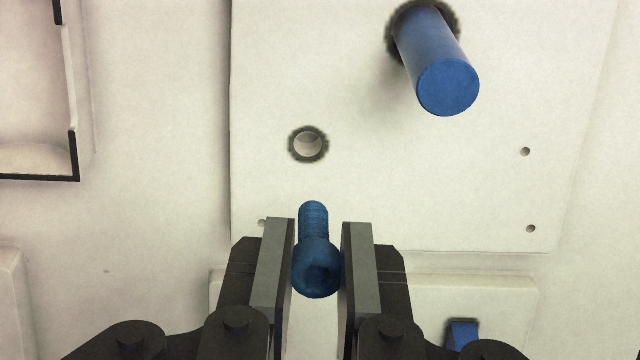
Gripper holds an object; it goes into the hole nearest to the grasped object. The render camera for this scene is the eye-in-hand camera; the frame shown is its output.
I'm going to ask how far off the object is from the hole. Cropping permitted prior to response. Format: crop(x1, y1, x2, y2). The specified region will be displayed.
crop(160, 80, 420, 340)
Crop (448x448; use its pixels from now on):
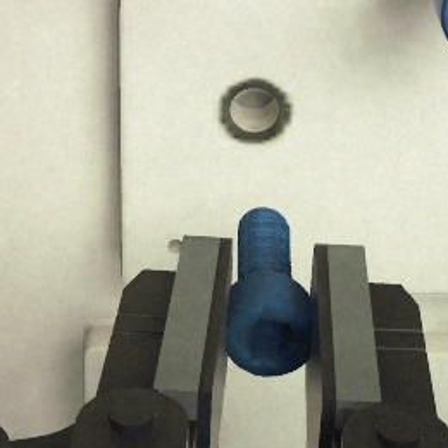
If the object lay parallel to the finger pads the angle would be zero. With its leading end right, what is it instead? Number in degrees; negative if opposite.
-3.5
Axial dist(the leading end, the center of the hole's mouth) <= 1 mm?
No
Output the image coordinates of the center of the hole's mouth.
[254, 111]
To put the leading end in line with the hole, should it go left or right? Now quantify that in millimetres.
0 mm
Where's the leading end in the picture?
[263, 229]
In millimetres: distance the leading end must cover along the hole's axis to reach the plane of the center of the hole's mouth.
44 mm
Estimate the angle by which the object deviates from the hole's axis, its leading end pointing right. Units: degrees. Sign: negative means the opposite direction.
0.5
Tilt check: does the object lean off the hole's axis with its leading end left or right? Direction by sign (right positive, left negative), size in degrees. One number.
0.5
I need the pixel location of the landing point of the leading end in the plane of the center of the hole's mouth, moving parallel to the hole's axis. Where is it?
[254, 97]
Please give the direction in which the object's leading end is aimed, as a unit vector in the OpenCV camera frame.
[-0.04, -0.50, 0.86]
